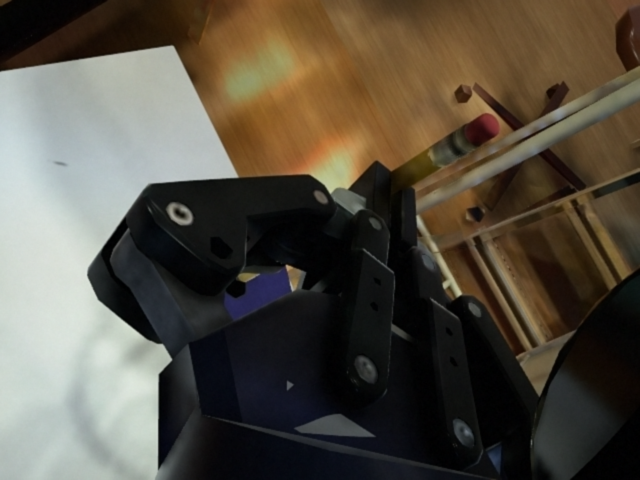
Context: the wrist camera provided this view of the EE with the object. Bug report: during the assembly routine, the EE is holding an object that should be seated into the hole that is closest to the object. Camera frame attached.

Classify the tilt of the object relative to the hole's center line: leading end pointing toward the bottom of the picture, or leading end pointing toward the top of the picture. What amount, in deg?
up, 1°
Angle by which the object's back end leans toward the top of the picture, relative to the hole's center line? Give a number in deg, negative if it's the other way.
-1
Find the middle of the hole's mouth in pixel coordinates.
x=235, y=286
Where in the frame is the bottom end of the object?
x=236, y=279
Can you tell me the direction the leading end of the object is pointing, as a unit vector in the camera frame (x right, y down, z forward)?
[-0.50, 0.29, 0.82]
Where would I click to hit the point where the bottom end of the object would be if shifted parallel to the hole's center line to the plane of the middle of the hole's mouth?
x=229, y=285
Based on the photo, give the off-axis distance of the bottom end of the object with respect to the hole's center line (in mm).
4.0 mm
